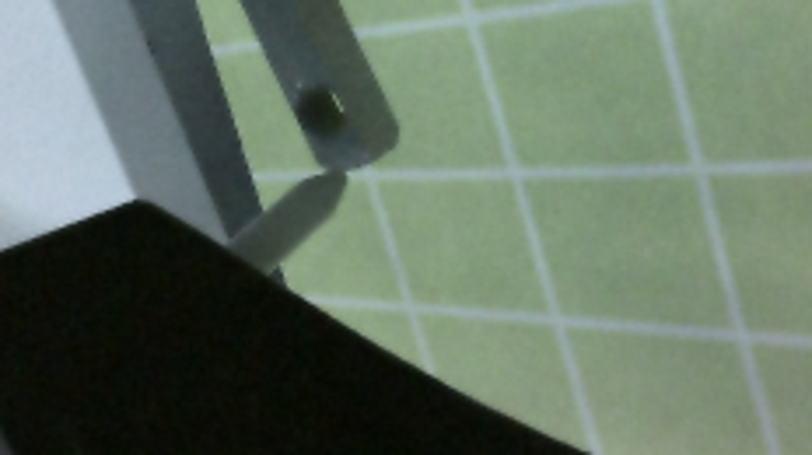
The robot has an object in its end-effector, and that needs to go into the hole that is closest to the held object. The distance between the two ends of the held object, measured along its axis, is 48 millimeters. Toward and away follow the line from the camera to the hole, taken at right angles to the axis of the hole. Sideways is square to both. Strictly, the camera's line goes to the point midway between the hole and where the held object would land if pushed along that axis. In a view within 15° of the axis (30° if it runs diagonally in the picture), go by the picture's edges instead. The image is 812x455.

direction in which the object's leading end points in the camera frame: [0.54, -0.38, 0.75]
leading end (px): (341, 176)
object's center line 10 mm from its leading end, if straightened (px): (284, 213)
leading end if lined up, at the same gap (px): (303, 122)
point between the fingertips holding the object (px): (14, 339)
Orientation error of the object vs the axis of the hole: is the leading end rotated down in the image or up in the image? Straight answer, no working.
up
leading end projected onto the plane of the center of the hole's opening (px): (356, 166)
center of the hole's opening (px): (319, 113)
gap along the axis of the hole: 3 mm
